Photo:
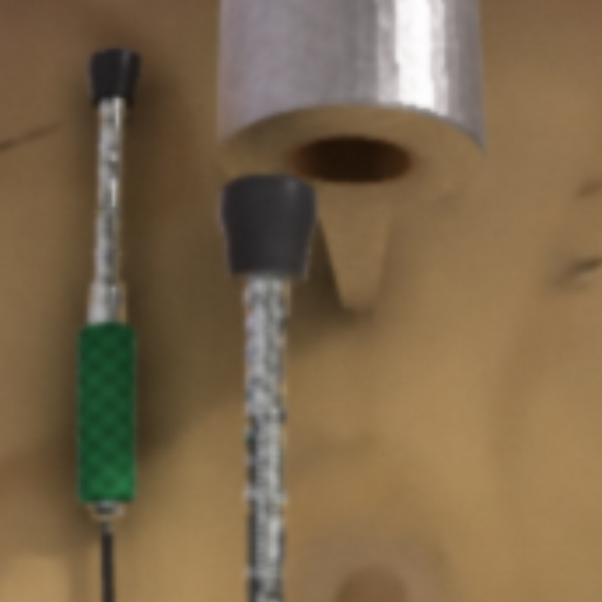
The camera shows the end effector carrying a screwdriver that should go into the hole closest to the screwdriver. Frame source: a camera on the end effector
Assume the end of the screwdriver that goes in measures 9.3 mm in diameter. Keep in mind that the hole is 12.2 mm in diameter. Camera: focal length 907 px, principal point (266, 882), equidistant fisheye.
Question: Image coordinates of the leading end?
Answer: (268, 186)
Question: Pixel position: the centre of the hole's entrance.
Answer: (351, 161)
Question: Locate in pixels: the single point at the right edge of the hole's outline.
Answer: (412, 164)
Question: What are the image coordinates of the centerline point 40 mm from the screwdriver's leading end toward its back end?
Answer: (265, 578)
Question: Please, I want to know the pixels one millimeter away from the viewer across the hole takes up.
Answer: 3.8
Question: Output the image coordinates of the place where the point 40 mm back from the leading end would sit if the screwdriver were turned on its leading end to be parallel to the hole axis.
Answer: (265, 580)
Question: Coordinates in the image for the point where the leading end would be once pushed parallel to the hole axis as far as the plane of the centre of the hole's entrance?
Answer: (268, 138)
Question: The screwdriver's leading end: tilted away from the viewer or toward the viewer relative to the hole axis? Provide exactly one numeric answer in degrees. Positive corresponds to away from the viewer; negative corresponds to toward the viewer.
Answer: -4
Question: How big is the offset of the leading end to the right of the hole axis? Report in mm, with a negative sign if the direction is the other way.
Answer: -8.2
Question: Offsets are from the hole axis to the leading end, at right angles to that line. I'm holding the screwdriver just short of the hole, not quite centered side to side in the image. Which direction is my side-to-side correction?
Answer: Rightward.
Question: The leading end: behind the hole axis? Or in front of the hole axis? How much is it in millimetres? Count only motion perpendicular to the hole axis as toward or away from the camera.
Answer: in front, 5.6 mm
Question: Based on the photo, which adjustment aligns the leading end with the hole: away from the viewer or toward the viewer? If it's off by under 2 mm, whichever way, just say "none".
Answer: away
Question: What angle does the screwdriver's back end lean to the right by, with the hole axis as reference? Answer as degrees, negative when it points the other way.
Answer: 0
